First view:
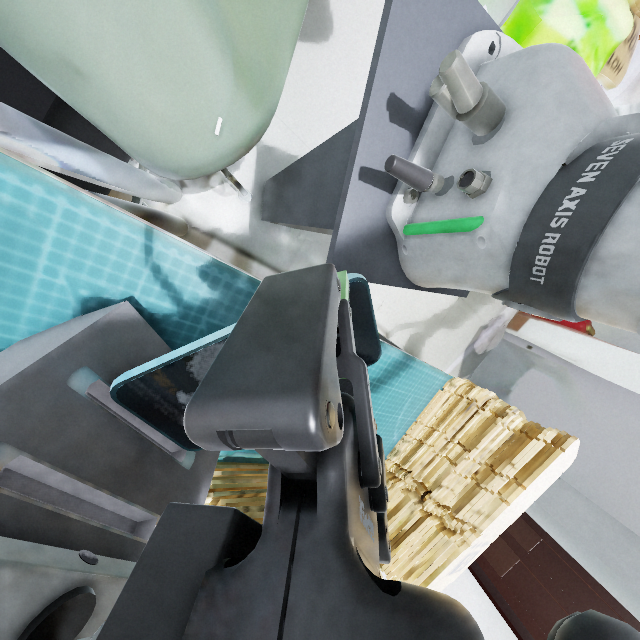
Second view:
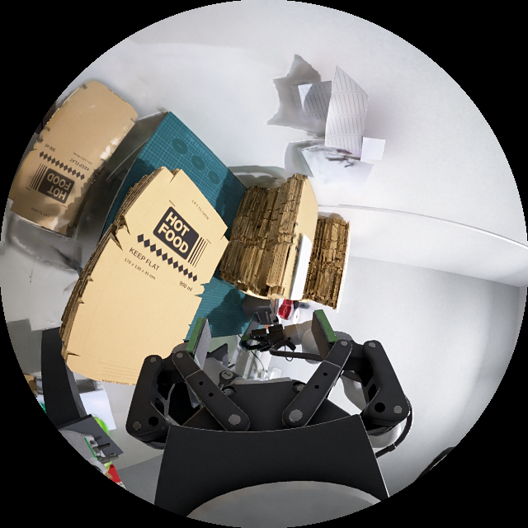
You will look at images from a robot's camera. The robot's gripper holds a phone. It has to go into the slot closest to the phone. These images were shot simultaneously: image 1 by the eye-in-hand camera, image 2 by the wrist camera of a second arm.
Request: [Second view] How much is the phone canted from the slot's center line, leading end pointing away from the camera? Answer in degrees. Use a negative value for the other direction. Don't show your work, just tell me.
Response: -5

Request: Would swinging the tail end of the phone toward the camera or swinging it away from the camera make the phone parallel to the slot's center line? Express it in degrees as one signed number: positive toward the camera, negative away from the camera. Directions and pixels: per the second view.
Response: +5

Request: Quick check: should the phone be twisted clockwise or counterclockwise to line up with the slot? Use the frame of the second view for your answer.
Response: clockwise

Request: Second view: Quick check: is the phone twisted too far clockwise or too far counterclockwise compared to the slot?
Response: counterclockwise

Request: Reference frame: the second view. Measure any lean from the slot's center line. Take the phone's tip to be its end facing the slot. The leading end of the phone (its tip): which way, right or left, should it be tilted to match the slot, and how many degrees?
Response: Left, 13°

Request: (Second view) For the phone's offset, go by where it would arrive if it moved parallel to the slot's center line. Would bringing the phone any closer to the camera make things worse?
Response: Yes

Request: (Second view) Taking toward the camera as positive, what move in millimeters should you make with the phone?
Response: -1.4 mm

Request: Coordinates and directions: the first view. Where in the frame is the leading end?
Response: (153, 423)

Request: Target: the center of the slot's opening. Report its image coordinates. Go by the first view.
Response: (145, 426)

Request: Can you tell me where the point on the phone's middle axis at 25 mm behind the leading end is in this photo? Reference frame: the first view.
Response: (189, 405)

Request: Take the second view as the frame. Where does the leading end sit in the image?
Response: (257, 317)

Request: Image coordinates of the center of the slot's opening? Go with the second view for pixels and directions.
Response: (258, 317)

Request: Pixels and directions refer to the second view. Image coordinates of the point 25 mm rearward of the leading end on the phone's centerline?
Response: (255, 321)

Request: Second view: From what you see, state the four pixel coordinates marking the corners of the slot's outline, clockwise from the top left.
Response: (255, 311), (257, 311), (261, 322), (259, 322)

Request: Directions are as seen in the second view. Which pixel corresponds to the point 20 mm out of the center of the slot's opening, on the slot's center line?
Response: (257, 320)

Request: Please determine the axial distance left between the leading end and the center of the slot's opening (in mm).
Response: 2.4 mm

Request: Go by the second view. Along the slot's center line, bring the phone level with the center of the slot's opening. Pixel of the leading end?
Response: (257, 316)

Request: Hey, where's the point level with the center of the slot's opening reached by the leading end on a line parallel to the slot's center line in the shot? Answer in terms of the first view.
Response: (150, 424)
